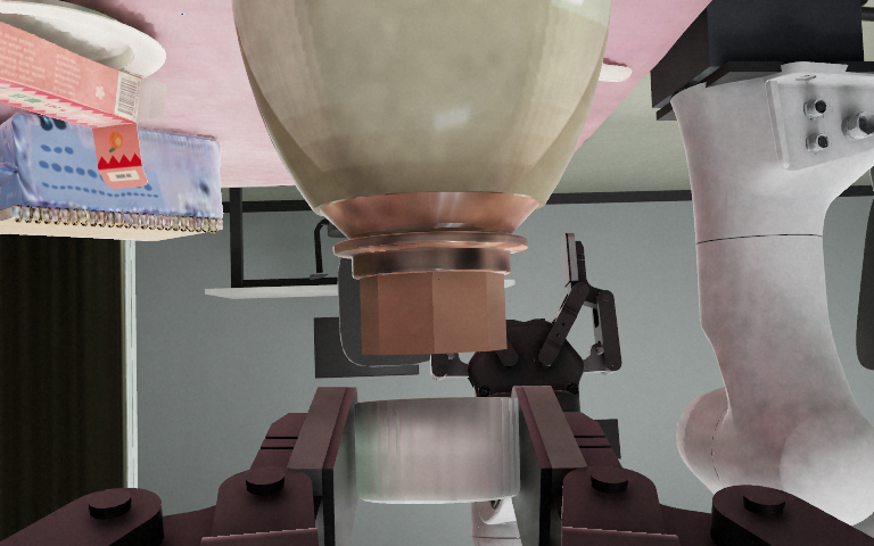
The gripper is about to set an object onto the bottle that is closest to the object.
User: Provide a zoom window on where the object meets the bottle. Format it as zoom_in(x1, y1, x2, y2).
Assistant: zoom_in(330, 260, 600, 530)
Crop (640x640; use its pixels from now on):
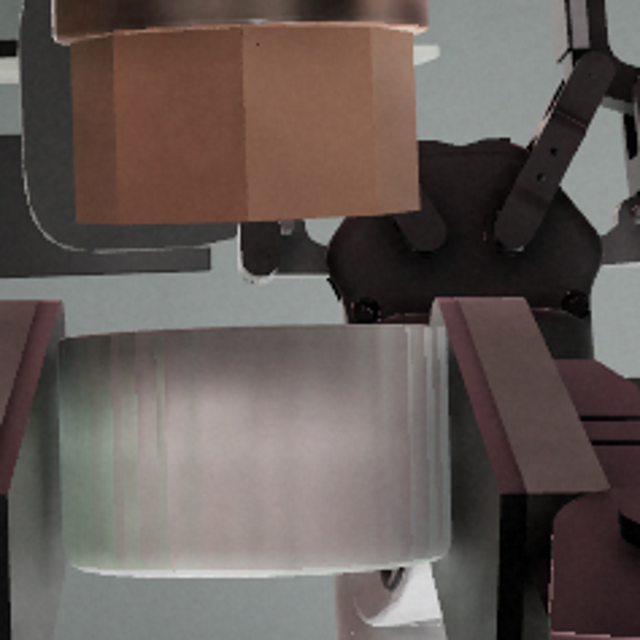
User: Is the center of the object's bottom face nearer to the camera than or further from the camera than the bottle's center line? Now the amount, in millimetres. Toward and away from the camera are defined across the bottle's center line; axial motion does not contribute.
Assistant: Hard to tell from this view: probably between 2 mm further and 28 mm further. A closer look or another angle would help.
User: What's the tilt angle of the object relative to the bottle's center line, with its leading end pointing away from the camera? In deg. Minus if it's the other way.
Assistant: 7
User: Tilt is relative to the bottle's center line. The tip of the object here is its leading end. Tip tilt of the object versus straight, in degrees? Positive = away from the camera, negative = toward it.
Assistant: +7°
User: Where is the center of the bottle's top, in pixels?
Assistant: [248, 216]
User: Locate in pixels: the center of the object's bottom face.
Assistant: [253, 334]
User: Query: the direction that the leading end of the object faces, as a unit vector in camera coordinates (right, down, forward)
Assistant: [-0.03, -0.98, 0.19]
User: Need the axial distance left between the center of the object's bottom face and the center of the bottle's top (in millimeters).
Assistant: 9 mm
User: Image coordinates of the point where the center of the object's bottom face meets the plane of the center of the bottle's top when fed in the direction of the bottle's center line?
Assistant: [249, 212]
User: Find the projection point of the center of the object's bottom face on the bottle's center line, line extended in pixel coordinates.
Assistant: [253, 347]
